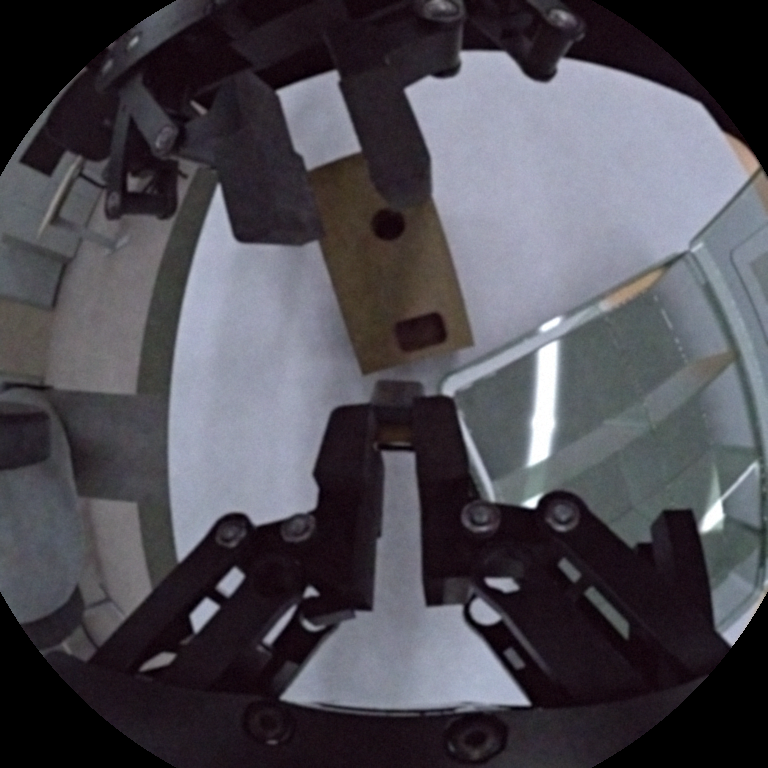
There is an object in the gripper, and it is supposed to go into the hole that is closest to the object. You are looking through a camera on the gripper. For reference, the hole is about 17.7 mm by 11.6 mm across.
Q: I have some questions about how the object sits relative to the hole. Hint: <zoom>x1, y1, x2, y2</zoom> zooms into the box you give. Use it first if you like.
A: <zoom>300, 270, 540, 510</zoom>
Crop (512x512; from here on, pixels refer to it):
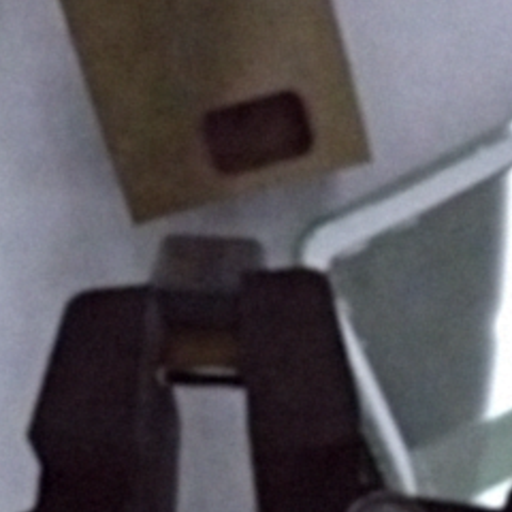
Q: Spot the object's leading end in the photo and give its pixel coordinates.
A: (211, 263)
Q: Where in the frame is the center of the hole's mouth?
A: (258, 133)
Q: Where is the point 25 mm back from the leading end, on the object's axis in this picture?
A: (203, 373)
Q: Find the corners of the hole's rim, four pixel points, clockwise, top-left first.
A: (196, 114), (300, 85), (318, 152), (216, 180)
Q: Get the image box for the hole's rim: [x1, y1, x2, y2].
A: [196, 85, 318, 180]
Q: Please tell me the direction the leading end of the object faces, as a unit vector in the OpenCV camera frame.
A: [0.07, -0.35, 0.94]
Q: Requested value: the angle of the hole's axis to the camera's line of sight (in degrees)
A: 9.9°
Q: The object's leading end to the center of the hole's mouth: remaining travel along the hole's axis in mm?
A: Can't tell exactly from nearly end-on: probably 31 to 43 mm. A side view would settle it.
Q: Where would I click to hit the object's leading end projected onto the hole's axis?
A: (270, 181)
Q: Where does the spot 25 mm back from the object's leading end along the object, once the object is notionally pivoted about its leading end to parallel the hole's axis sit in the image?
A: (202, 369)
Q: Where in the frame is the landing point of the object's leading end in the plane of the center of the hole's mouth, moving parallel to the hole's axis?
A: (217, 192)
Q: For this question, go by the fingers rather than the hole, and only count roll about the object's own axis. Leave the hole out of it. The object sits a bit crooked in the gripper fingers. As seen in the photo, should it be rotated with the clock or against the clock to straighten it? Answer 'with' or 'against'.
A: against
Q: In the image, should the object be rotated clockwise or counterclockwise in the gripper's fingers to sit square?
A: counterclockwise
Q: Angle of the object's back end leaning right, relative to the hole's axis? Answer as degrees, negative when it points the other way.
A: 0.3
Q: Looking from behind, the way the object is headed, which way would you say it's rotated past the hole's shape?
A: Clockwise.
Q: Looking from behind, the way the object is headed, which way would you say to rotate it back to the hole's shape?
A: Counterclockwise.
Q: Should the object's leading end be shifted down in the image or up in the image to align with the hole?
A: up
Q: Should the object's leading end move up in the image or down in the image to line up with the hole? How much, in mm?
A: up, 10.3 mm
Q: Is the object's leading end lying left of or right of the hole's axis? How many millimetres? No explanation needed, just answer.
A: left, 6.6 mm
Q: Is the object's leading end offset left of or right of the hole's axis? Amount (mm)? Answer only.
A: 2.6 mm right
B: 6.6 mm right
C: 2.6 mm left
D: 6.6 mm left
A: D
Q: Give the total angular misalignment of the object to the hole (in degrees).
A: 0.9°
